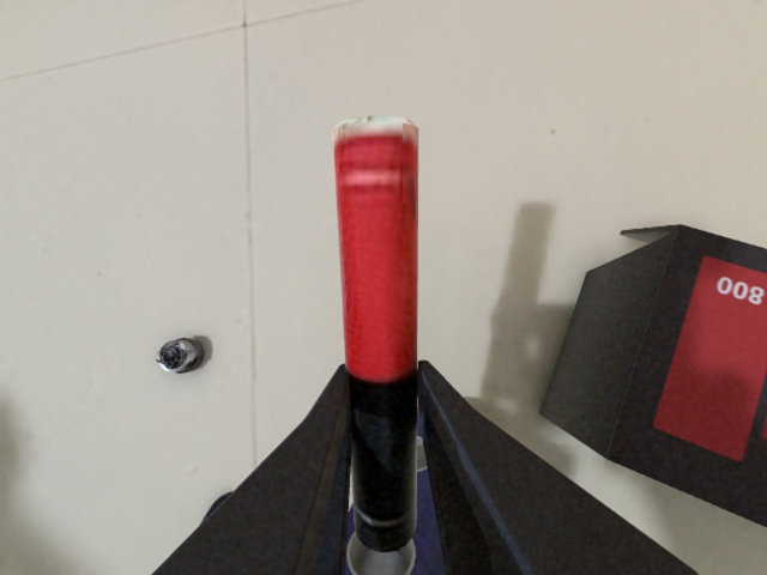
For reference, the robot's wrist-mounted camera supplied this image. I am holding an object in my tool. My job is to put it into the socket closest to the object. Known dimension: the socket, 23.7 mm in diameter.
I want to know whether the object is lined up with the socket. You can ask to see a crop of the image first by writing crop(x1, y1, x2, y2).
crop(180, 225, 530, 575)
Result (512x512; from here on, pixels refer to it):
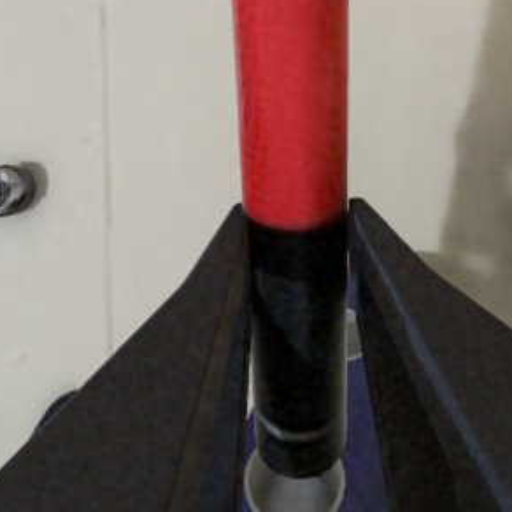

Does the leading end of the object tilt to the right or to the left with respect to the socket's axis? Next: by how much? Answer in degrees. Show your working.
Leading end at x=300, y=438
50 mm back along its center line: x=295, y=261
If it were straight, that would be at x=300, y=263
The difference has a component of 4.4 px to the left
At about 4.51 px/mm, that's 4.4 / 4.51 = 1.0 mm
Its rear end leans asin(1.0 / 50) = 1° that way, so its leading end points to the right
Final answer: right, 1°

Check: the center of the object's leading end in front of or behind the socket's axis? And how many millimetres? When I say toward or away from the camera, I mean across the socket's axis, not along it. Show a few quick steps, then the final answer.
Leading end at x=300, y=438, socket at x=294, y=475
Gap along the axis ≈ 15.1 mm
Pushed straight in, it lands at x=300, y=483
Its miss has a component of 7.6 px toward the viewer
Scale that way ≈ 4.02 px/mm
Offset = 7.6 / 4.02 = 1.9 mm
Final answer: in front, 1.9 mm

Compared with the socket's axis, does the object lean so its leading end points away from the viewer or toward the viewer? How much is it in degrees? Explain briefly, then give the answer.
Leading end at x=300, y=438
50 mm back along its center line: x=295, y=261
If it were straight, that would be at x=300, y=263
The difference has a component of 1.2 px away from the viewer
At about 2.73 px/mm, that's 1.2 / 2.73 = 0.4 mm
Its rear end leans asin(0.4 / 50) = 0° that way
Final answer: 0°
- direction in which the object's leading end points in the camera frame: [0.02, 0.97, 0.26]
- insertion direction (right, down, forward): [0.00, 0.96, 0.26]
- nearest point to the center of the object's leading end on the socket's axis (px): x=294, y=430
